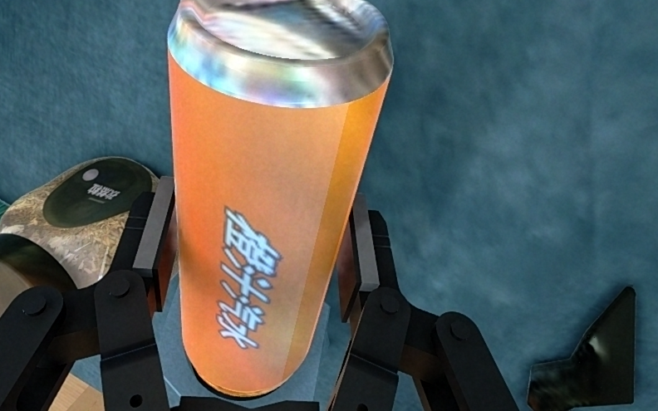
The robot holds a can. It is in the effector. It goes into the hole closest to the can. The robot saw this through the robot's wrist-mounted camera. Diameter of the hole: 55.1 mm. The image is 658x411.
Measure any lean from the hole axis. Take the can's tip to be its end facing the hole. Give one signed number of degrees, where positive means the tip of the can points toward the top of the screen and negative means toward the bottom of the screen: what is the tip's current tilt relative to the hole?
-18
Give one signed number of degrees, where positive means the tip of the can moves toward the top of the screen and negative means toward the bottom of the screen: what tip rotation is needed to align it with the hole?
18
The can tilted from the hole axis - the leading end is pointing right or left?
Left
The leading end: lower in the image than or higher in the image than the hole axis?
Lower
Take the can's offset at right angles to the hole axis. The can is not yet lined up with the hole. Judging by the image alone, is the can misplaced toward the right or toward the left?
Toward the right
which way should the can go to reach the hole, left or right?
left
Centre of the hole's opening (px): [245, 333]
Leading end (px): [247, 336]
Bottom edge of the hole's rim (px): [240, 401]
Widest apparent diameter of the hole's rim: 129 px
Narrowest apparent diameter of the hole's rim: 120 px
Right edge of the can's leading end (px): [304, 338]
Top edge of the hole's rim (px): [248, 273]
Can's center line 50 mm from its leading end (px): [255, 267]
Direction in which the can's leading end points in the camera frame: [-0.14, 0.76, 0.64]
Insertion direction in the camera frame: [-0.11, 0.52, 0.85]
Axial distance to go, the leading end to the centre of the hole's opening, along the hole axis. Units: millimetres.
Unclear from nearly end-on: about 6 to 31 mm. A look from the side would help.
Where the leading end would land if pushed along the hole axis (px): [246, 341]
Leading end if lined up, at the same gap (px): [245, 327]
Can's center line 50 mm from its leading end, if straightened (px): [249, 310]
